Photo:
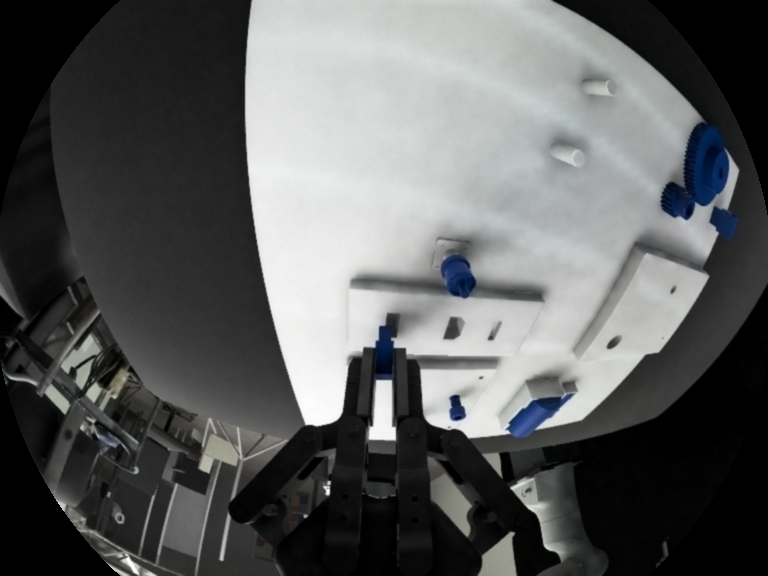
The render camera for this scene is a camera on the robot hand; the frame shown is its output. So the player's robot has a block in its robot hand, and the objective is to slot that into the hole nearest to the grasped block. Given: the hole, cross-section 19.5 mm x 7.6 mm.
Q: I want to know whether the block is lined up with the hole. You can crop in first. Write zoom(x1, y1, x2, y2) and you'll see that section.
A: zoom(330, 300, 430, 400)
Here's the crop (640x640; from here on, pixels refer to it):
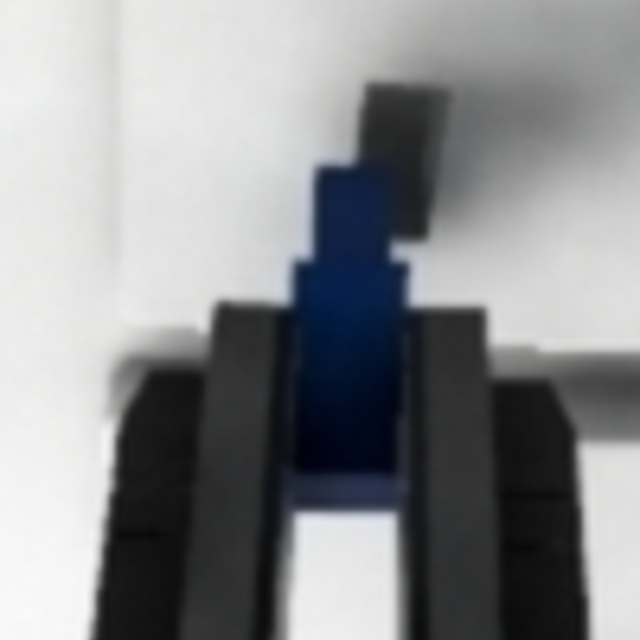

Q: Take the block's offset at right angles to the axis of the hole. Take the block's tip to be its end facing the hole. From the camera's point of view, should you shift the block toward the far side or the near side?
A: The near side

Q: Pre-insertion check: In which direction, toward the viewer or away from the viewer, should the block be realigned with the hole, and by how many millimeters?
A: Toward the viewer, 2.4 mm

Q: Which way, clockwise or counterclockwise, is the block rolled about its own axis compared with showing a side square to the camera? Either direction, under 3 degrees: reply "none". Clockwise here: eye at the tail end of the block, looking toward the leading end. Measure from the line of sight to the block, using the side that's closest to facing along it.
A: none

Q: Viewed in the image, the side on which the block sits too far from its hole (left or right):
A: Left

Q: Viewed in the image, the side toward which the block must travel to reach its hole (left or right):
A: Right

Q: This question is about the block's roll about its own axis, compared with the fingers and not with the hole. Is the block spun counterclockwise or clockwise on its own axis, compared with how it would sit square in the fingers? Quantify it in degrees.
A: Counterclockwise, 1 degree

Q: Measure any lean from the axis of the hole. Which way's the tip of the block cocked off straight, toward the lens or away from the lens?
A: Toward

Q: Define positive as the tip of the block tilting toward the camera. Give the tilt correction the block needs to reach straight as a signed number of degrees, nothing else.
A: -15

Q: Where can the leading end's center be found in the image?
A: (354,216)

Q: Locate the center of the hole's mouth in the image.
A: (397,166)

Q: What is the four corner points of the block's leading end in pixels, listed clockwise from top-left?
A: (314,165), (391,166), (389,263), (319,262)

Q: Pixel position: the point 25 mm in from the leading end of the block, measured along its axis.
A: (346,483)

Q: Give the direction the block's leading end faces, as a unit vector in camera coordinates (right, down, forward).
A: [0.03, -0.78, 0.62]

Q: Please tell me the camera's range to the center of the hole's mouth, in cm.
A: 15.4 cm

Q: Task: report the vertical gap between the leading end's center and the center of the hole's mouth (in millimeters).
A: 3.9 mm

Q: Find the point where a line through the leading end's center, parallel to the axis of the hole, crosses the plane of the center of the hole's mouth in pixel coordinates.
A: (354,185)
